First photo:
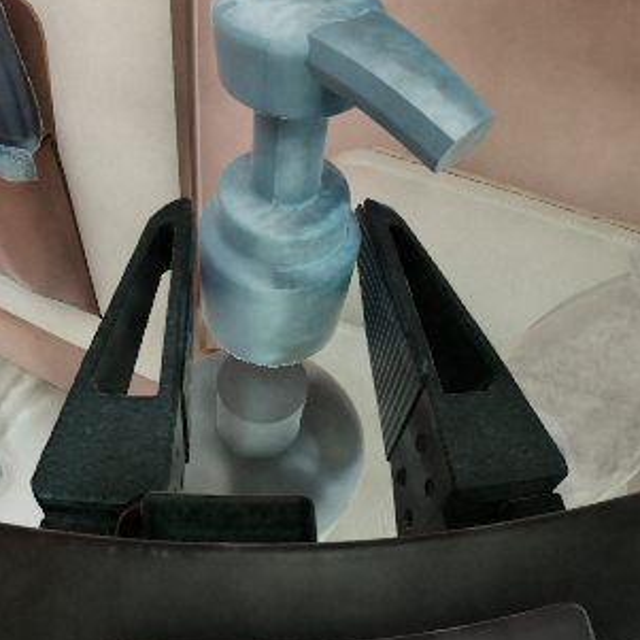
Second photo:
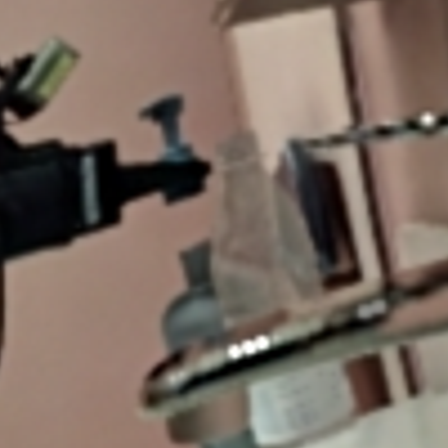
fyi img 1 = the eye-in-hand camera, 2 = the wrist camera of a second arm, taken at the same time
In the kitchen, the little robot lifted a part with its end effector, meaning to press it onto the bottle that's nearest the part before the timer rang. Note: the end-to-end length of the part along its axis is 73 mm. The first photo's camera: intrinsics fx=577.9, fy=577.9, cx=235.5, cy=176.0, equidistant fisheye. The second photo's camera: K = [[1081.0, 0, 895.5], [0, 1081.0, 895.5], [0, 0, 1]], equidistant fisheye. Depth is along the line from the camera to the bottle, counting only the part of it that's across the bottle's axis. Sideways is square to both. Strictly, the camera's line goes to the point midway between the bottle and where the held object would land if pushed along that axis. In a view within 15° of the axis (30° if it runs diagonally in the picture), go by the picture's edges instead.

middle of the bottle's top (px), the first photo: (262, 382)
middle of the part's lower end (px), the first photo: (271, 307)
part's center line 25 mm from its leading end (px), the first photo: (280, 228)
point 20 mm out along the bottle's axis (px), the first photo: (267, 343)
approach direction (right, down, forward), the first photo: [-0.02, 0.73, 0.68]
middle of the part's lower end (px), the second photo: (186, 199)
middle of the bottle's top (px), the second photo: (194, 245)
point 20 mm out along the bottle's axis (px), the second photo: (188, 217)
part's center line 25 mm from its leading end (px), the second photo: (178, 163)
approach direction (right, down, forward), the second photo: [0.03, 0.69, 0.72]
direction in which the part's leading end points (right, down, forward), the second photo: [0.03, 0.70, 0.71]
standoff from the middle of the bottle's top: 32.2 mm
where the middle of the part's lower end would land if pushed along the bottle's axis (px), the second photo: (197, 244)
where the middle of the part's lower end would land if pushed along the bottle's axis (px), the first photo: (263, 376)

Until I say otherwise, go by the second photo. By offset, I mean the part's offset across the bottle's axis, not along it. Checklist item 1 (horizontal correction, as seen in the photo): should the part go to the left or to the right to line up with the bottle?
Left
